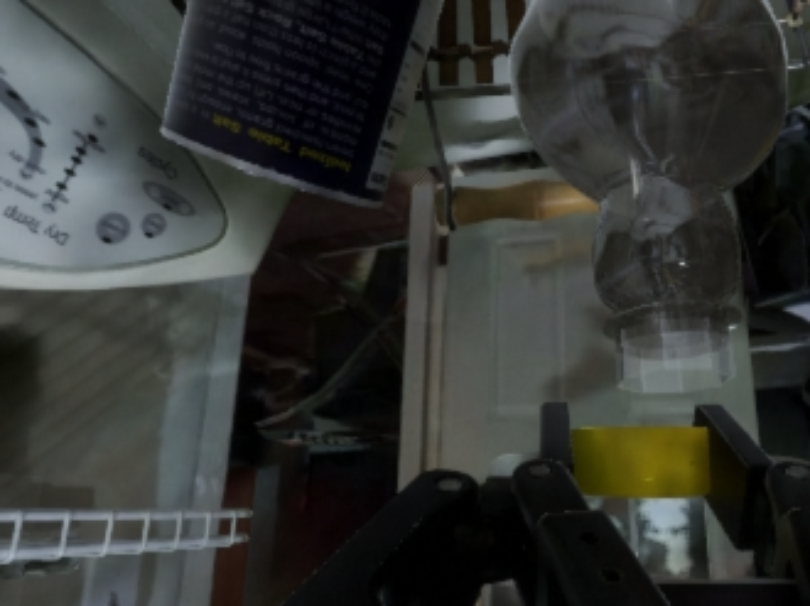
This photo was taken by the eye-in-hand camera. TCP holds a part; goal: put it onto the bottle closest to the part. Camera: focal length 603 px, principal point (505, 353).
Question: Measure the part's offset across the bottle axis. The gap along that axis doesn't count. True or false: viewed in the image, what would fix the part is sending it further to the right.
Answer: True
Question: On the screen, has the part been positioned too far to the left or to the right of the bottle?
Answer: It has been positioned too far to the left.
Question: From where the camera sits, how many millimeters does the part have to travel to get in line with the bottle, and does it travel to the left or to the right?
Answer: 9.9 mm, to the right
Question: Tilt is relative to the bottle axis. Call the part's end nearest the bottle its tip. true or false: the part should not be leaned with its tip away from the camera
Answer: false
